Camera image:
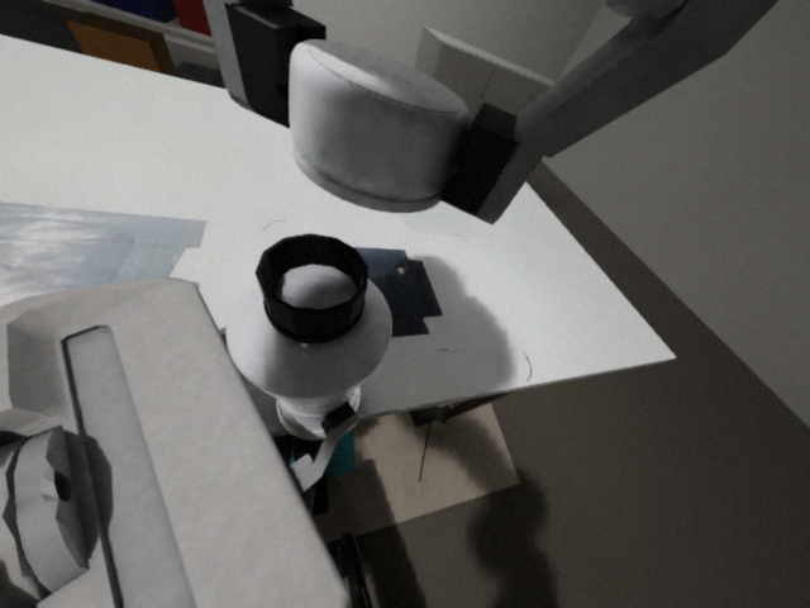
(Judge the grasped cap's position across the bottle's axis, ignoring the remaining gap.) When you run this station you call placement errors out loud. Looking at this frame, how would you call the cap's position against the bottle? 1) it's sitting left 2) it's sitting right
2

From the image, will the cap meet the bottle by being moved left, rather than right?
Yes

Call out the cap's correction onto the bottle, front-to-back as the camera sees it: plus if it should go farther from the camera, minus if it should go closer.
-11 mm

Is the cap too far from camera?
Yes

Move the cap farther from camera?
No
